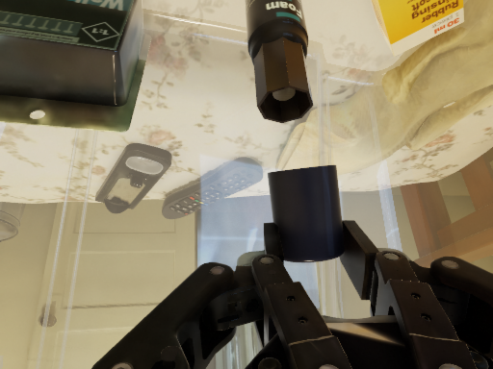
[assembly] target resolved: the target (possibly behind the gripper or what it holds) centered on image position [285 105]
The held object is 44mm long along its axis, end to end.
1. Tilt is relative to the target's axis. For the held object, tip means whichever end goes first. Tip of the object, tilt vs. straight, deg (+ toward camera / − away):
27.1°
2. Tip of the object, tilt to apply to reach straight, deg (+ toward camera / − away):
-27.1°
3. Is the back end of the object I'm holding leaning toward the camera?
No.
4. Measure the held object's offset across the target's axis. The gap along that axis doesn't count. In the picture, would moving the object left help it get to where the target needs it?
Yes
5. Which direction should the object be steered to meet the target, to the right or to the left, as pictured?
It should be steered to the left.
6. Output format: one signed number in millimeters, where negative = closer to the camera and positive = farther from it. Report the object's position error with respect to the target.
14.1
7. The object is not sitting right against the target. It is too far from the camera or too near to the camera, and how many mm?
Too far from the camera, by 14.1 mm.
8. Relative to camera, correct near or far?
Near
